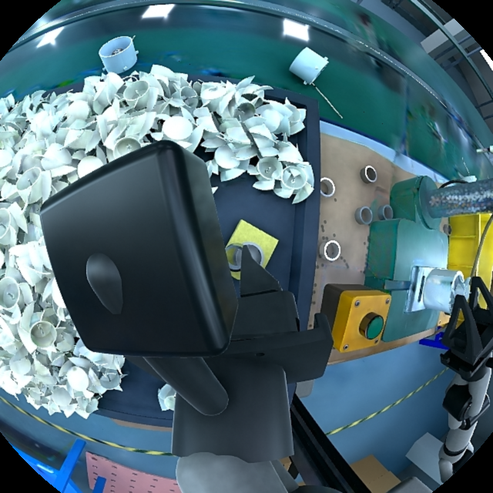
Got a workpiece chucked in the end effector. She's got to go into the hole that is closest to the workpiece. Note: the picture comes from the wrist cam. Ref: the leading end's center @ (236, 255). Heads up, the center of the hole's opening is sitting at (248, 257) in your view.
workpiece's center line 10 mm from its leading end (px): (235, 258)
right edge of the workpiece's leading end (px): (249, 256)
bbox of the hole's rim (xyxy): [235, 244, 261, 270]
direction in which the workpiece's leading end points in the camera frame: [0.11, -0.20, 0.97]
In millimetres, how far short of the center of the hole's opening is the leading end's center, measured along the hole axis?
Unclear from nearly end-on: roughly 0 to 12 mm. A side view would settle it.
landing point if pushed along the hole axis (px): (235, 255)
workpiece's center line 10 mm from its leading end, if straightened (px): (238, 256)
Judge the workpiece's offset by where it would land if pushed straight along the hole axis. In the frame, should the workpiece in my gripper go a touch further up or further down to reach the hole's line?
down
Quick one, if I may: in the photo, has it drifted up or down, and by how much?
Up, 3 mm
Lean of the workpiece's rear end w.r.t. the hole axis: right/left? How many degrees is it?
17° left
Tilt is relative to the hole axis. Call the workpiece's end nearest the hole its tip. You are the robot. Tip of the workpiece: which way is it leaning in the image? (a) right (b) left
a
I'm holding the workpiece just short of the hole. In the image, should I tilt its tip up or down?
Down
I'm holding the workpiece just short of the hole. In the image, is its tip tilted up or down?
Up
